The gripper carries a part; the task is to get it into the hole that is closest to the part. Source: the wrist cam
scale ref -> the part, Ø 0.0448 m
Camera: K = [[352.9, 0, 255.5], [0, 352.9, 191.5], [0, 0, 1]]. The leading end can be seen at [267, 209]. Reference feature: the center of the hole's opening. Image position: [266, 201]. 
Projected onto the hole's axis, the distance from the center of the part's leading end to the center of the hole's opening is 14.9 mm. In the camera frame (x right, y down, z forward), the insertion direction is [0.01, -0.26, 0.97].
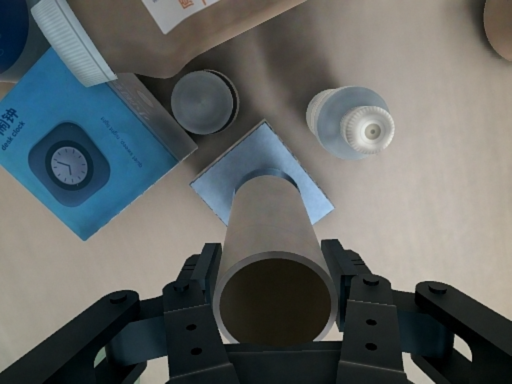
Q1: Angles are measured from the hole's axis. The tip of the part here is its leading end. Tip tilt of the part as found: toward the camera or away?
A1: As found, the tip is tilted 3° toward the camera.
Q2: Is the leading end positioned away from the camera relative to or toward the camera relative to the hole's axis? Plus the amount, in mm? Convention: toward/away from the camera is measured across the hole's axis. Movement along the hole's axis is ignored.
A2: Away, 0.8 mm
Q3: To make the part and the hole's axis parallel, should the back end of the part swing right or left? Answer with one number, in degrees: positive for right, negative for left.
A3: 0
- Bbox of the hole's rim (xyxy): [232, 168, 301, 234]
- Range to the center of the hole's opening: 23.3 cm
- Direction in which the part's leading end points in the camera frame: [0.00, -0.31, 0.95]
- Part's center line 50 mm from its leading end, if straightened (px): [269, 241]
